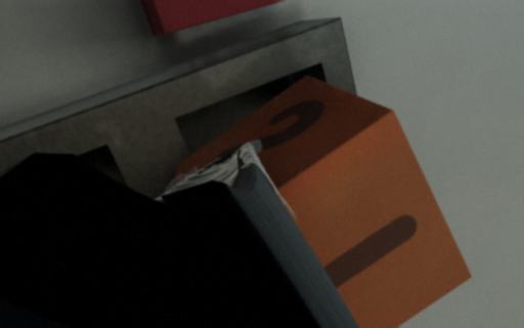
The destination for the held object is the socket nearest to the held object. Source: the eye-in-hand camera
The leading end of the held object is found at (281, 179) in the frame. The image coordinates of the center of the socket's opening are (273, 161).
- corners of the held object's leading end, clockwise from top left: (174, 165), (307, 73), (373, 192), (260, 269)
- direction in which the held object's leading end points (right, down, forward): [-0.22, -0.35, 0.91]
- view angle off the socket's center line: 26°
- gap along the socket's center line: 6 mm
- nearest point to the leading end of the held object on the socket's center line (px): (280, 166)
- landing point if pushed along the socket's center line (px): (275, 173)
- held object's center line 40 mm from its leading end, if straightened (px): (340, 236)
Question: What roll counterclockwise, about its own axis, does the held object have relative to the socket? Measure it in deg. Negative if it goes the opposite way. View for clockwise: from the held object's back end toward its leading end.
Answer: 15
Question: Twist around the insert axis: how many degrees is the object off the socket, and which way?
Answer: 15°, counterclockwise
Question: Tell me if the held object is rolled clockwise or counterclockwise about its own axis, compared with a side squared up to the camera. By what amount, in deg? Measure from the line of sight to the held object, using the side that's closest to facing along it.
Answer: 0°
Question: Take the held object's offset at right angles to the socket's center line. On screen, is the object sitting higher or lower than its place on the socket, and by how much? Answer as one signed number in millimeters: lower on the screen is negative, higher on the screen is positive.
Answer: -5 mm
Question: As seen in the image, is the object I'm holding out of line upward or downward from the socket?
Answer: downward
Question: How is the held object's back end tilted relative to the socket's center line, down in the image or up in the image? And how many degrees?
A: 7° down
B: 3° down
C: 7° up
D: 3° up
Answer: B
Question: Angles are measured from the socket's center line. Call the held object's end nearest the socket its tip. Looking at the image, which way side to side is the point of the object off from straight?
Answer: Right
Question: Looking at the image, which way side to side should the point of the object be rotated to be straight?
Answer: Left
